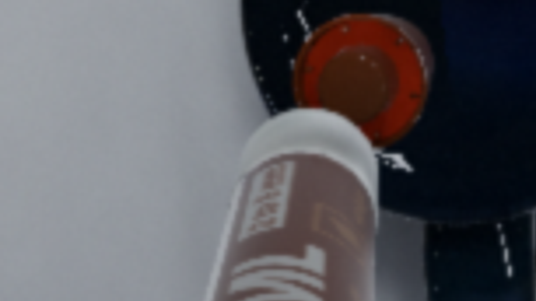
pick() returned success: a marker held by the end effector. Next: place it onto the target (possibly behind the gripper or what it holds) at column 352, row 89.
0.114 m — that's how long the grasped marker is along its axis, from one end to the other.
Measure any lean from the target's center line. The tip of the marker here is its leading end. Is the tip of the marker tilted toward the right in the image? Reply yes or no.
no

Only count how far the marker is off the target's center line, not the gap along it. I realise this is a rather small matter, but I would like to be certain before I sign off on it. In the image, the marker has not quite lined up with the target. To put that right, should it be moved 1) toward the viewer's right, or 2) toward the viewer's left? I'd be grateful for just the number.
1

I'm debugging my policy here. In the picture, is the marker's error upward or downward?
Downward

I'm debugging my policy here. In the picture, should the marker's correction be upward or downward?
Upward

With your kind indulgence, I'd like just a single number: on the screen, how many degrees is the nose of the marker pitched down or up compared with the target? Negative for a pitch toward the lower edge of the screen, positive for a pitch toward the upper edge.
+8.3°

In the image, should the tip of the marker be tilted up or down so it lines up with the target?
down

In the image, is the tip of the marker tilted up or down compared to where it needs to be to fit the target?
up
